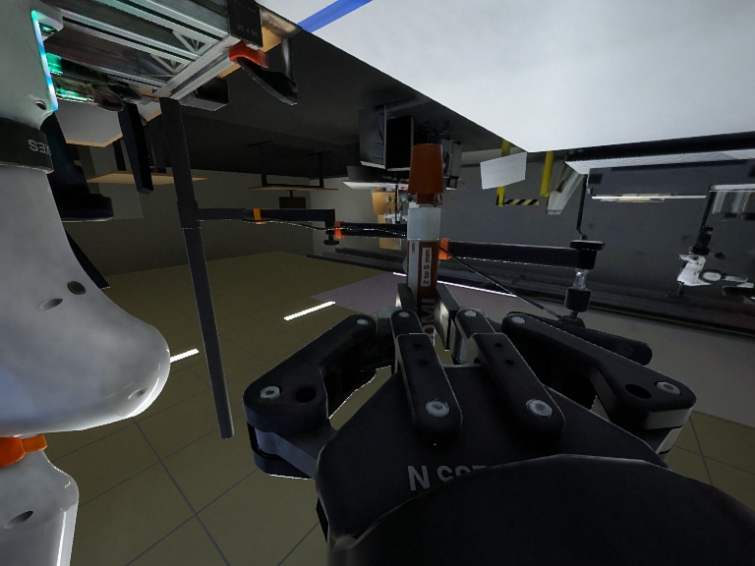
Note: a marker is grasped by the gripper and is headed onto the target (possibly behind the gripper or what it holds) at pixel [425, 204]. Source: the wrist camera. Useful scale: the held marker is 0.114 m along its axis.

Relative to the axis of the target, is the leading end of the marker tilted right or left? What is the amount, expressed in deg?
0°
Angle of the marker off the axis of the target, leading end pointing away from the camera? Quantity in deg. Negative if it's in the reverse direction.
5
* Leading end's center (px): [424, 208]
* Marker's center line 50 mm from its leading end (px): [420, 298]
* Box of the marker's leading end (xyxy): [407, 207, 440, 209]
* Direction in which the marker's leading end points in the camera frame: [0.01, -0.98, -0.18]
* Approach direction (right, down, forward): [-0.01, -0.96, -0.26]
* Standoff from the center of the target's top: 0.23 cm
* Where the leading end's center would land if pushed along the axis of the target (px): [424, 204]
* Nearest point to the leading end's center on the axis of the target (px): [424, 208]
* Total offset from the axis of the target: 0.48 cm
